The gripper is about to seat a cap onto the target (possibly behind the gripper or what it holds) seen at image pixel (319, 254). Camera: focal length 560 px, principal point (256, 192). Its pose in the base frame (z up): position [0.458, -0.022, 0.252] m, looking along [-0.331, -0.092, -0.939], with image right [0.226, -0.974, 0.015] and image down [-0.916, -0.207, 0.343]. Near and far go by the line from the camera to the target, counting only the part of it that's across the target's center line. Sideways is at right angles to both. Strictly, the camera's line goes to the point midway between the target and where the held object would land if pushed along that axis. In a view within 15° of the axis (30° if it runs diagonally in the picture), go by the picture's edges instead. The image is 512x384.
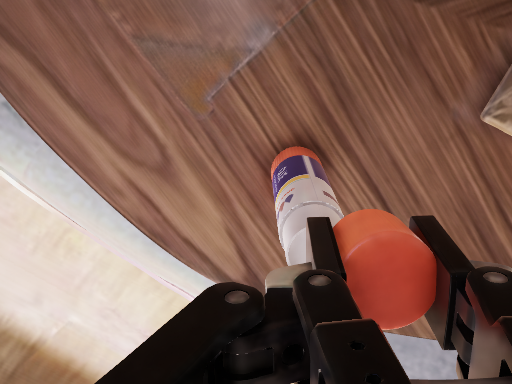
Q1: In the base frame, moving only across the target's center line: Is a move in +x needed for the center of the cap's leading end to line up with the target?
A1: No
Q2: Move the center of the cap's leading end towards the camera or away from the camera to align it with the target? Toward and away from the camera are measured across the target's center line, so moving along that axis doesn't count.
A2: Away
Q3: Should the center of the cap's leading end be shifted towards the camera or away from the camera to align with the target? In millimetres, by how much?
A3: Away, 10.8 mm
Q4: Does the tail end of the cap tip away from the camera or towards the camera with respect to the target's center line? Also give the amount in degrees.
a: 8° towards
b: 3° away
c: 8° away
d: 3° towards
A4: a
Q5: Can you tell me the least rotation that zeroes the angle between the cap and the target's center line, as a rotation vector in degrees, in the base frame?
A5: [2, -9, 0]
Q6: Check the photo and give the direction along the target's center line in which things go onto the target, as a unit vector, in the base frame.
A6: [0.00, 0.00, -1.00]
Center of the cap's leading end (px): (368, 252)
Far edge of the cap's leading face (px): (382, 292)
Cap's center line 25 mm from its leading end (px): (388, 281)
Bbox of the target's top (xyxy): [285, 224, 352, 284]
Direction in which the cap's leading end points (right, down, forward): [-0.01, -0.19, 0.98]
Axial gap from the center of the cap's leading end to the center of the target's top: 29.8 mm
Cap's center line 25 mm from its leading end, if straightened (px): (388, 295)
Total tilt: 9°
